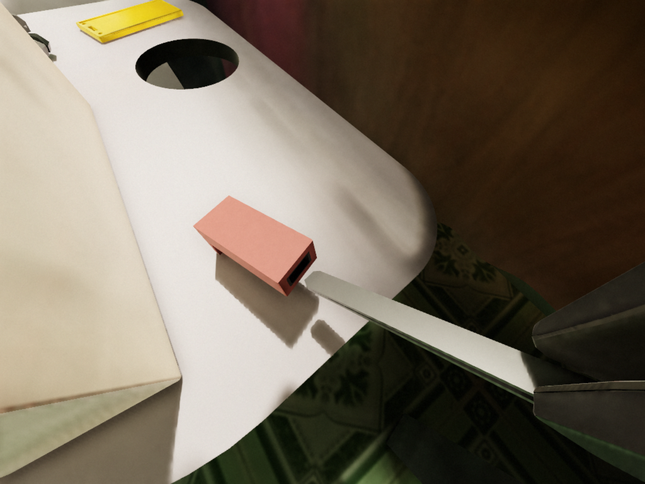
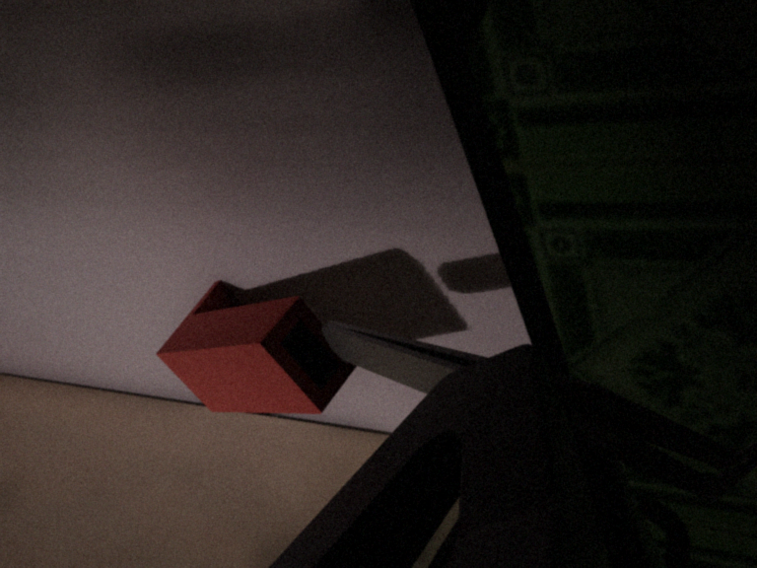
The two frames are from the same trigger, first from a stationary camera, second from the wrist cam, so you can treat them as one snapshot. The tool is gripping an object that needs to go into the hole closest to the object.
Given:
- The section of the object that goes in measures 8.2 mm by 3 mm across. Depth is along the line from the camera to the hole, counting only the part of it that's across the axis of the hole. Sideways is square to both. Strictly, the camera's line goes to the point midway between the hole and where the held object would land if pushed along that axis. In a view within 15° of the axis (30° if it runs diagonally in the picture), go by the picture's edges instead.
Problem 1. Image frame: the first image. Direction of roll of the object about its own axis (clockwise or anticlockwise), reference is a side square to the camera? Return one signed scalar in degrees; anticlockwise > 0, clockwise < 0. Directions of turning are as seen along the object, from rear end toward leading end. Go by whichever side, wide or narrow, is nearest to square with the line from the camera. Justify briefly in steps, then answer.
Across its leading end, its midline runs from (303, 283) to (314, 271)
Square to the camera, that would run from (305, 285) to (312, 269)
So it's rolled about 28° clockwise
Answer: -28
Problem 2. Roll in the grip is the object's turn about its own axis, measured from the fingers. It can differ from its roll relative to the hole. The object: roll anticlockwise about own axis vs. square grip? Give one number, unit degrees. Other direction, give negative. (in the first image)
-11
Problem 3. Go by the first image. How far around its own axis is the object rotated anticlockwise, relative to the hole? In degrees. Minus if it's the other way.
-9
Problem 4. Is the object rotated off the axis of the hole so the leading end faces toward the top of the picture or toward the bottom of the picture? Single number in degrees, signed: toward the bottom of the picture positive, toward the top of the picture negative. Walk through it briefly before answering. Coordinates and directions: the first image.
Leading end at (308, 277)
50 mm back along its center line: (458, 346)
If it were straight, that would be at (444, 361)
The difference has a component of 18.1 px toward the top of the picture
At about 3.79 px/mm, that's 18.1 / 3.79 = 4.8 mm
Its rear end leans asin(4.8 / 50) = 6° that way, so its leading end points toward the bottom of the picture
Answer: +6
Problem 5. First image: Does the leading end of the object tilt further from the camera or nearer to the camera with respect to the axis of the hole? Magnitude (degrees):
Further, 16°
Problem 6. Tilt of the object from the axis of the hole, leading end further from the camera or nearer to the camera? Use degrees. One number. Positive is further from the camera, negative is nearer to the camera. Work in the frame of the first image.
+16
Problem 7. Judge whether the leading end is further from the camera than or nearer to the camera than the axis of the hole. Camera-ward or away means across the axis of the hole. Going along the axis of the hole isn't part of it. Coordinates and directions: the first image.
Further
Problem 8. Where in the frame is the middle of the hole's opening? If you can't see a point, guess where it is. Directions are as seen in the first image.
(299, 269)
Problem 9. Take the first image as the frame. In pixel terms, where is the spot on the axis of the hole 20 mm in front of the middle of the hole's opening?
(346, 297)
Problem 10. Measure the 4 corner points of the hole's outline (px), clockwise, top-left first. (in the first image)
(307, 254), (309, 261), (292, 283), (288, 277)
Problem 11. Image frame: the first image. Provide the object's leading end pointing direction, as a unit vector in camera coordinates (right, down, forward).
[-0.77, -0.24, 0.59]
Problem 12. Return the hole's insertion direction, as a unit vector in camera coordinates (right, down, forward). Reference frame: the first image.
[-0.82, -0.43, 0.38]
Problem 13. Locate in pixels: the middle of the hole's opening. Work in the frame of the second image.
(310, 354)
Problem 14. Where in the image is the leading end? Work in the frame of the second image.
(331, 338)
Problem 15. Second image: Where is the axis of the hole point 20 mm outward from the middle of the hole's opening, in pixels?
(373, 350)
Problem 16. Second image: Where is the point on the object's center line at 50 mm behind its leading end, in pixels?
(467, 384)
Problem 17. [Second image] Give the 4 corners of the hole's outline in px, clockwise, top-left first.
(302, 324), (335, 363), (319, 384), (285, 345)
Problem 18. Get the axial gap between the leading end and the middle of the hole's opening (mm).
3.3 mm
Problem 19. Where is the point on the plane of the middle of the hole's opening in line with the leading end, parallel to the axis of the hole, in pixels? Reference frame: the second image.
(321, 339)
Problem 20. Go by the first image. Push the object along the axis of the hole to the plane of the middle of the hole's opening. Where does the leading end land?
(302, 273)
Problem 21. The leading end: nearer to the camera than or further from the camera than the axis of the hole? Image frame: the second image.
Further
